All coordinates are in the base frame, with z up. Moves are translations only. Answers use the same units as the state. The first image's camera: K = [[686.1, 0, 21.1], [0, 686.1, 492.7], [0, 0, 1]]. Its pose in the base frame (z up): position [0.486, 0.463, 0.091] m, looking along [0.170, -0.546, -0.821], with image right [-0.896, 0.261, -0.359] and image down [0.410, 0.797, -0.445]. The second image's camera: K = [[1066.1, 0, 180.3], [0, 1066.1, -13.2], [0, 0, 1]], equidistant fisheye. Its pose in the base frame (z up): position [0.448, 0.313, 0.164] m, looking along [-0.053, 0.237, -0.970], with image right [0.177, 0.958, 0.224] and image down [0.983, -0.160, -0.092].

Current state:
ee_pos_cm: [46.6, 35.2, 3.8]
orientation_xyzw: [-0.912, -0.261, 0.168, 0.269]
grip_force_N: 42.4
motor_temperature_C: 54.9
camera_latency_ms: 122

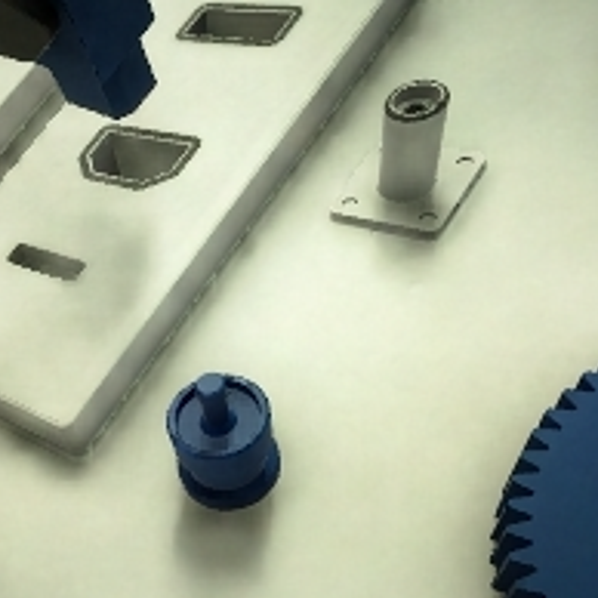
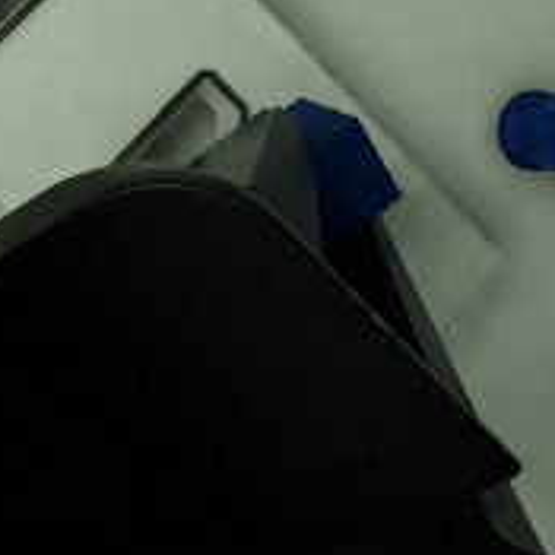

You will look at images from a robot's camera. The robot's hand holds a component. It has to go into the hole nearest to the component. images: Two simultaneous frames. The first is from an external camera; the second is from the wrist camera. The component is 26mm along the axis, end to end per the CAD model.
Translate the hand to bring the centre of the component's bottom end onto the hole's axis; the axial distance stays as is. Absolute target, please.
[46.4, 35.0, 3.8]

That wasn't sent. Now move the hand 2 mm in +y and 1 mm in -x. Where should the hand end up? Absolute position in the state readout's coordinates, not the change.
[46.5, 35.4, 3.8]
